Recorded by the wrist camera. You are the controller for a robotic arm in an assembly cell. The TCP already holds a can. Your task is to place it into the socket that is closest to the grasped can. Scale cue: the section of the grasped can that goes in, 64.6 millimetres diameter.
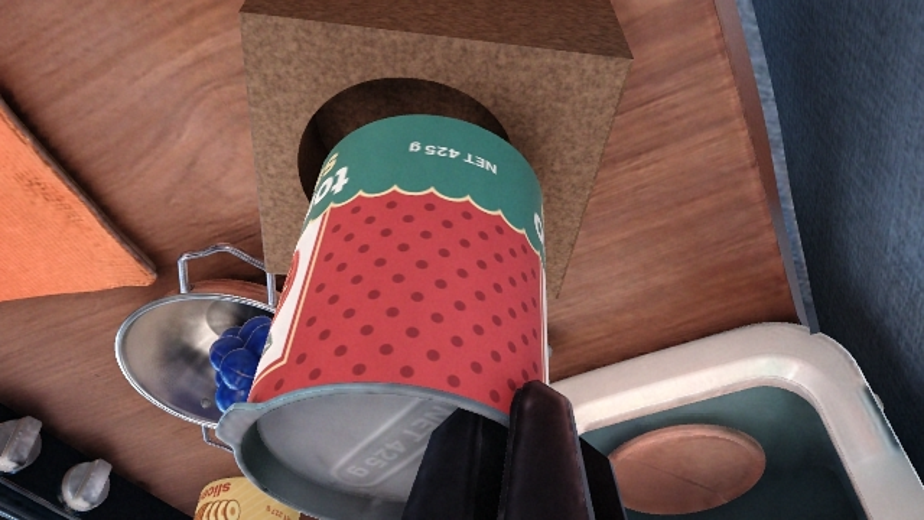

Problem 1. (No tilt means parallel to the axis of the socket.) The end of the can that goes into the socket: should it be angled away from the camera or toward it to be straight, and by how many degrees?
Away from the camera, 5°

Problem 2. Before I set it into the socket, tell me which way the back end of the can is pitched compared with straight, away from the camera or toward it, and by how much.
Away from the camera by 5°

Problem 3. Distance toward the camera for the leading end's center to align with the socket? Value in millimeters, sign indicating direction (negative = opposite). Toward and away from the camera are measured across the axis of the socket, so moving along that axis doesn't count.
0.5

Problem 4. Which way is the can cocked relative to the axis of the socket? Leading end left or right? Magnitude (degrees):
Right, 3°

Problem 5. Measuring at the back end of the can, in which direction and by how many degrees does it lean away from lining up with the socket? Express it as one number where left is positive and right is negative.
+3°

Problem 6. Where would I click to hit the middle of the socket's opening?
(407, 176)

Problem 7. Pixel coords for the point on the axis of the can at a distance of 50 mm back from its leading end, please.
(410, 348)

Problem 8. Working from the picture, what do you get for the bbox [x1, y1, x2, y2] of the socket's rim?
[297, 77, 516, 256]

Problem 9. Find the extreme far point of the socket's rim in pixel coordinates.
(402, 256)

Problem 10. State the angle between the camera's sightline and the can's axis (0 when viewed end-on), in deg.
43°

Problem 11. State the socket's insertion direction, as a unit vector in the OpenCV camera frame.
[0.00, -0.68, 0.74]

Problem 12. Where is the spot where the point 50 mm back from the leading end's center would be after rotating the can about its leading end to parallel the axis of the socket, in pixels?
(421, 338)

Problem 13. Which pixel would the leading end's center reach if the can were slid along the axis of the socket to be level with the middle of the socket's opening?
(431, 179)

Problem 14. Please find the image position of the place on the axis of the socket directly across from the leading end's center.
(404, 202)
